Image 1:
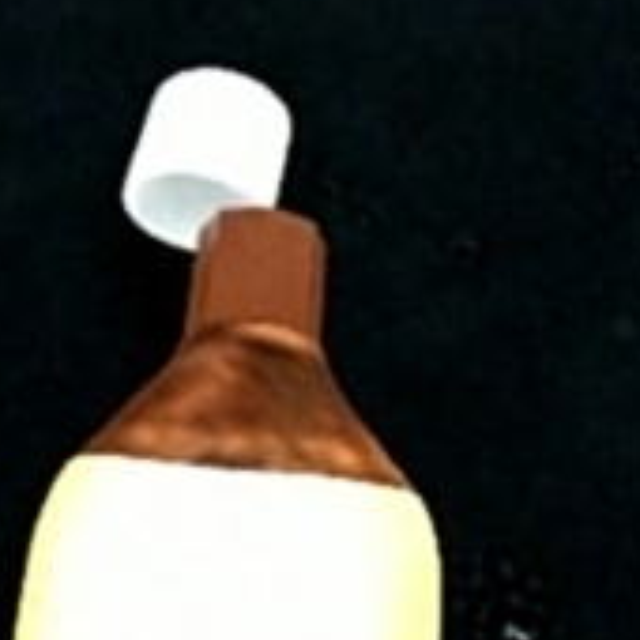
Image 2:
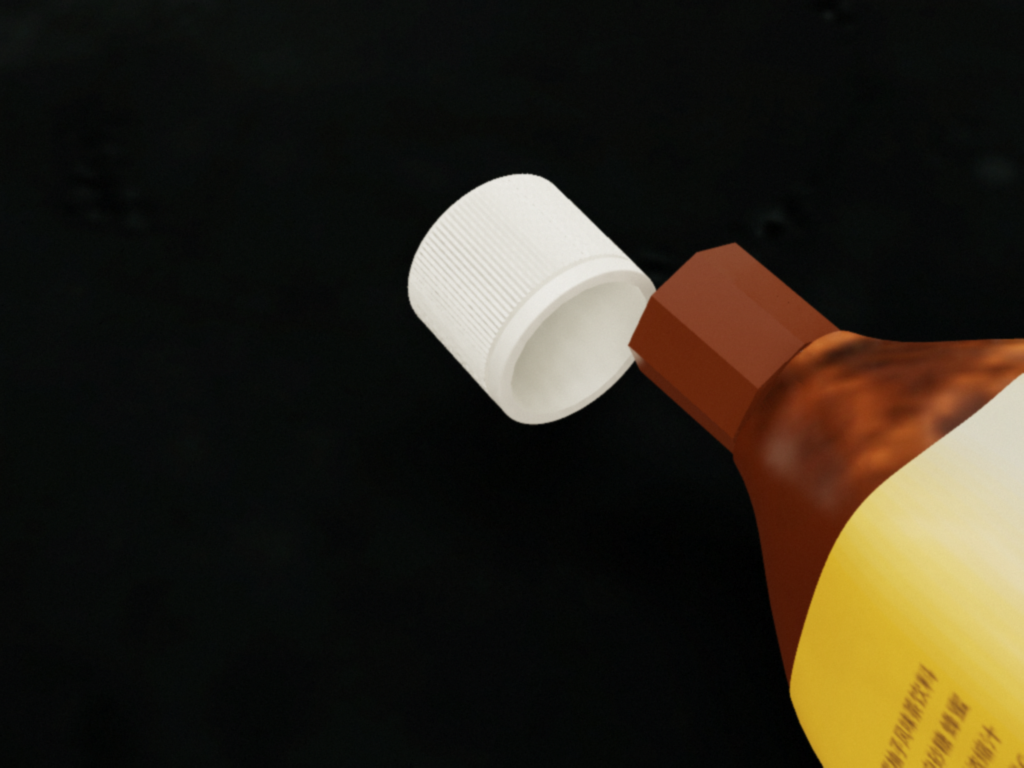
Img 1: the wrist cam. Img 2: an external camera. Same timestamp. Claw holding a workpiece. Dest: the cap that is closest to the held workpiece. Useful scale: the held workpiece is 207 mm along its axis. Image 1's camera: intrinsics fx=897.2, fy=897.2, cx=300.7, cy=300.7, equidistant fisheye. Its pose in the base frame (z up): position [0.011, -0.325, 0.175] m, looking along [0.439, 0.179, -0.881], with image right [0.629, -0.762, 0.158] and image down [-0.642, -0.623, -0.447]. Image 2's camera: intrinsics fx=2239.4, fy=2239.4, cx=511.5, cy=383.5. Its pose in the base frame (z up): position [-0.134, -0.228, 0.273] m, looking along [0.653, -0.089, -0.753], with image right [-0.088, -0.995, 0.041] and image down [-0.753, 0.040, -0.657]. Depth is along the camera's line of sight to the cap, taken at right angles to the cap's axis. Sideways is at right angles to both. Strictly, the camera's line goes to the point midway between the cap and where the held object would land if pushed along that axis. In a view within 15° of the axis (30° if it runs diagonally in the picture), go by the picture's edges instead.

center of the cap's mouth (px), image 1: (195, 212)
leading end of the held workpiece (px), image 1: (262, 238)
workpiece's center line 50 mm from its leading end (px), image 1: (235, 508)
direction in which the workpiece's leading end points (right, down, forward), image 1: [0.07, -0.90, 0.43]
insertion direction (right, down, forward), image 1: [0.16, -0.86, 0.48]
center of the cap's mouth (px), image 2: (579, 348)
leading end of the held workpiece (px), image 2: (687, 306)
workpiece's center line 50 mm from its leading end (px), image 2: (939, 524)
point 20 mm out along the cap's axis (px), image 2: (662, 434)
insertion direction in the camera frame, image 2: [-0.58, -0.62, 0.53]
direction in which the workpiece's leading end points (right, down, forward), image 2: [-0.65, -0.61, 0.45]
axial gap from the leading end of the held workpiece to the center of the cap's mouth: 7.0 mm
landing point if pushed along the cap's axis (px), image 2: (657, 278)
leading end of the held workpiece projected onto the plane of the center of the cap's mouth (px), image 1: (269, 207)

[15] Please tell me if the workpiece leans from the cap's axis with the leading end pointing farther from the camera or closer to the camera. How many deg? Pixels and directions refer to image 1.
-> closer, 2.4°

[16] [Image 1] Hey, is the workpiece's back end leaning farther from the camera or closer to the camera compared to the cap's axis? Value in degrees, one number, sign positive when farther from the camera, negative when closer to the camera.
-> 2.4

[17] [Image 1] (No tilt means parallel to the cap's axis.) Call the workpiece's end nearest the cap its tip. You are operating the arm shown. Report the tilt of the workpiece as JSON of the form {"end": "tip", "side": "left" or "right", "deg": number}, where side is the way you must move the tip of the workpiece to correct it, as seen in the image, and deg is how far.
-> {"end": "tip", "side": "right", "deg": 5.8}

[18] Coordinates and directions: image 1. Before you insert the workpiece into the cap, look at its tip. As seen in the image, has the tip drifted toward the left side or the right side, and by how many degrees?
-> The left side, 5.8 degrees

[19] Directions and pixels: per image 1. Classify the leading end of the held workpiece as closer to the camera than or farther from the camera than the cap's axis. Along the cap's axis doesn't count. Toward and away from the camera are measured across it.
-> closer

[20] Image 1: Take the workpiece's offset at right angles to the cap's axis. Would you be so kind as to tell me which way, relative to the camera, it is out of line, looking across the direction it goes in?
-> Toward the camera
